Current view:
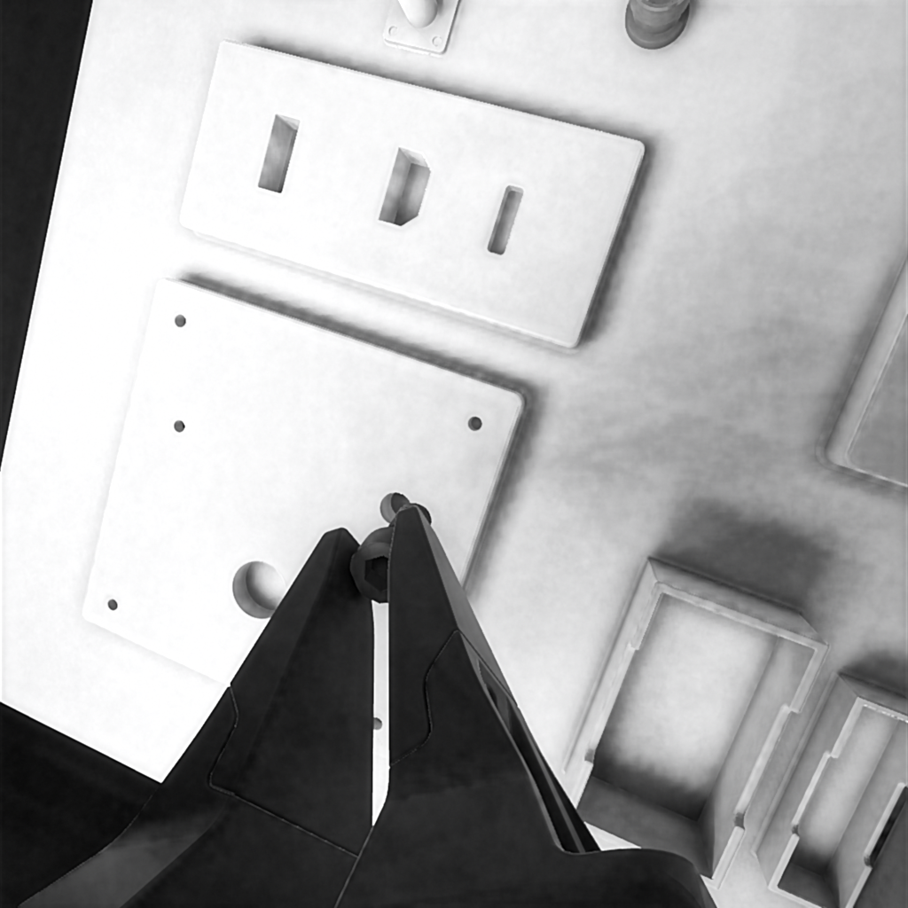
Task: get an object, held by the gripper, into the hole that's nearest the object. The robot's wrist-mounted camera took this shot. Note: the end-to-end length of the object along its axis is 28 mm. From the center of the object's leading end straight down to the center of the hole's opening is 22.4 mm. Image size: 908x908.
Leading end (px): (414, 518)
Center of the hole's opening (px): (395, 508)
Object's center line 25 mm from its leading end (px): (386, 566)
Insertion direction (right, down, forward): [0.22, -0.10, 0.97]
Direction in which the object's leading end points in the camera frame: [0.15, -0.26, 0.95]
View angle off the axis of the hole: 21 deg
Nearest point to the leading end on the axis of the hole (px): (366, 526)
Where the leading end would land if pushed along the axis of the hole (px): (437, 501)
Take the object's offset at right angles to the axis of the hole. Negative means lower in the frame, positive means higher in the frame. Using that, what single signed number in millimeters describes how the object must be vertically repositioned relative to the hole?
-2.4 mm
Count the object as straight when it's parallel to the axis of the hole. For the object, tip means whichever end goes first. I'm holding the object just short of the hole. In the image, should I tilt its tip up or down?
Down
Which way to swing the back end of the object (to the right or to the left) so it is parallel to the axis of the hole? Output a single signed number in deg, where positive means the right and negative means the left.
-4
